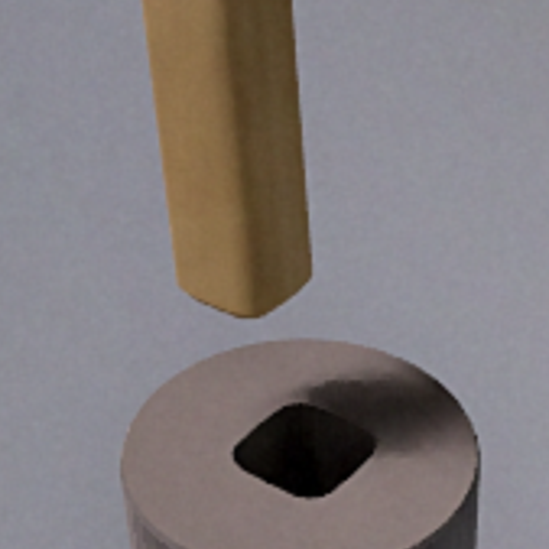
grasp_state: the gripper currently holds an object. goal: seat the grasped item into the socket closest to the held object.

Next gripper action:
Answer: Swing the object's back end 5° toward the viewer, pivoting on its leading end. Move the object 3.2 mm to the right and 2.8 mm toward the viewer. Then push it straight in.
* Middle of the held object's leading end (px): (246, 289)
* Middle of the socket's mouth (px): (305, 449)
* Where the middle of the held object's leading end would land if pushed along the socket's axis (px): (255, 423)
